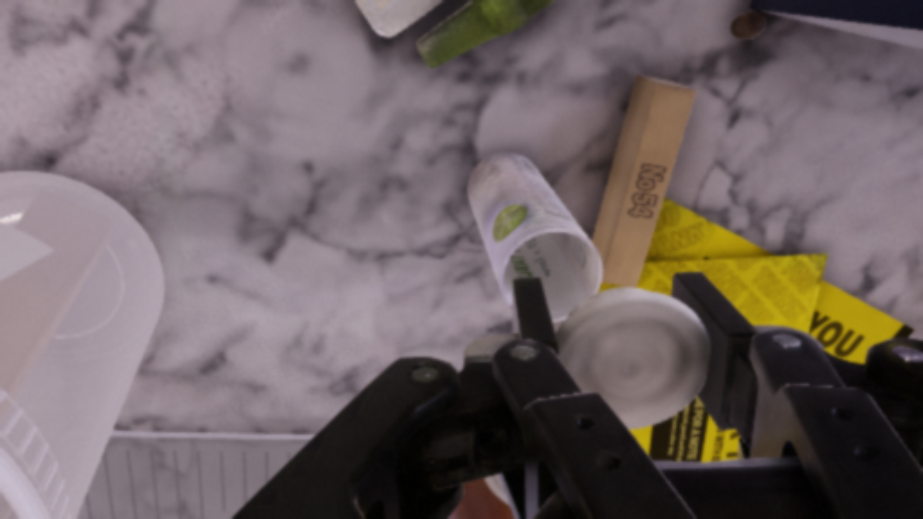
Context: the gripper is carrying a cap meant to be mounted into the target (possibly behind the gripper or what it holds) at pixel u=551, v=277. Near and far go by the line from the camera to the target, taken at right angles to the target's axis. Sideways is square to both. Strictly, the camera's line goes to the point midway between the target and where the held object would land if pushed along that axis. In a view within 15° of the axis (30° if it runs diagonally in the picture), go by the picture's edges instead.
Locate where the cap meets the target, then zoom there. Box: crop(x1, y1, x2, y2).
crop(400, 140, 720, 460)
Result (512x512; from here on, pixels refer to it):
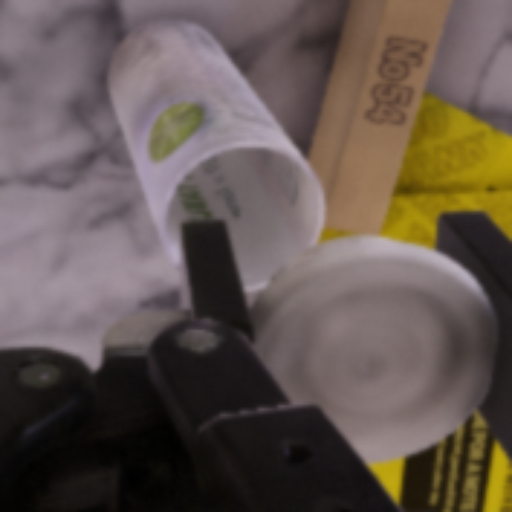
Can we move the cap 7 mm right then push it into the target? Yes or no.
No. That move goes the wrong way. Swing the cap's rear end 6° right, pivoting on its leading end. Move the cap 7 mm left. Then slide it straight in.
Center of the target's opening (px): (242, 219)
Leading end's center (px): (351, 319)
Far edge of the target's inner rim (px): (276, 277)
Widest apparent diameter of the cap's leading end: 197 px
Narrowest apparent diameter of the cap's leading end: 158 px
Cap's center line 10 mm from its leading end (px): (367, 361)
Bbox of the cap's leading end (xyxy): [254, 235, 448, 397]
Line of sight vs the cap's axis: 36°
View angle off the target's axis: 29°
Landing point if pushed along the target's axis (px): (276, 198)
